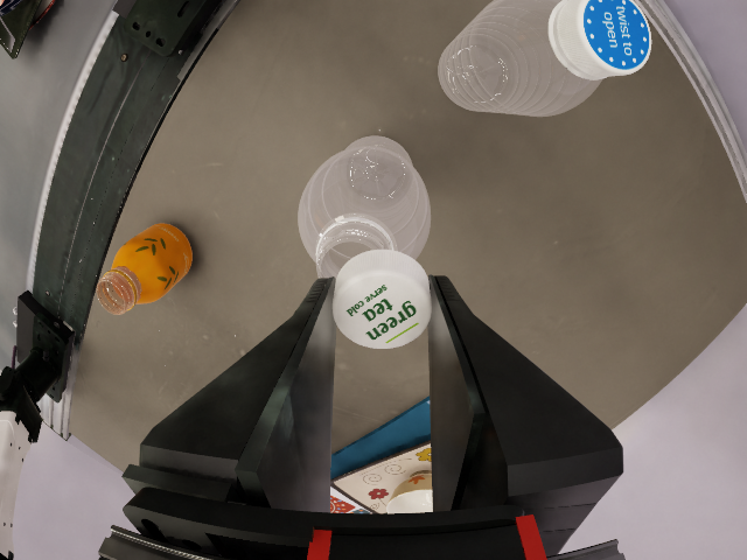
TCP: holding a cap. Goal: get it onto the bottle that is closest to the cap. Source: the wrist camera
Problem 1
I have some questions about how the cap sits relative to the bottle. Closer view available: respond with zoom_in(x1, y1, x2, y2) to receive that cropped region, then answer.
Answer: zoom_in(290, 200, 490, 400)
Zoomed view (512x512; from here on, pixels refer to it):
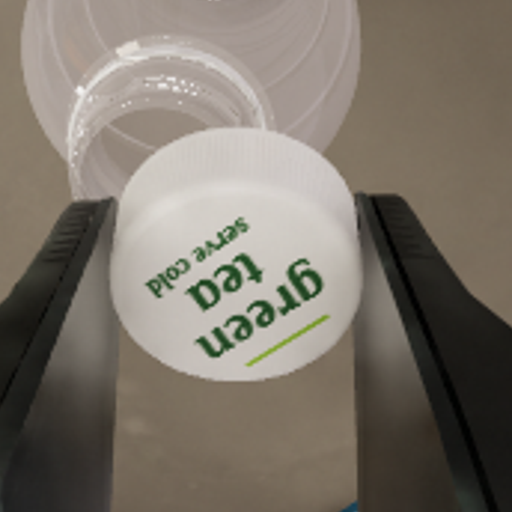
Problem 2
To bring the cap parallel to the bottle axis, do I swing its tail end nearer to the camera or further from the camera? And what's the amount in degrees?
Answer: Nearer, 6.5°
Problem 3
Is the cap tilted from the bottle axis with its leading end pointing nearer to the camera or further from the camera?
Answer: Nearer
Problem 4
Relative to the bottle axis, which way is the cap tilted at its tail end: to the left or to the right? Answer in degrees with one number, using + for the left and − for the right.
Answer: -2.2
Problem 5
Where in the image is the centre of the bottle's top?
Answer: (158, 183)
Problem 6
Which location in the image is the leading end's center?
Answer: (236, 232)
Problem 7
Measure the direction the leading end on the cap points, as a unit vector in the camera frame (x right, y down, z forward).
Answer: [0.02, -0.55, 0.84]
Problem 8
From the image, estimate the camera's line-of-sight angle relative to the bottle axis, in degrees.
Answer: 25.9°
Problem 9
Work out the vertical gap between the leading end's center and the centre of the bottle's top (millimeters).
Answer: 10.9 mm
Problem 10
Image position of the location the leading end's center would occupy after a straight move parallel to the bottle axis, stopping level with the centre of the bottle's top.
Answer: (238, 194)
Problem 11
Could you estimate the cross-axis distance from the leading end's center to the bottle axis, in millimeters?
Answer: 10.9 mm
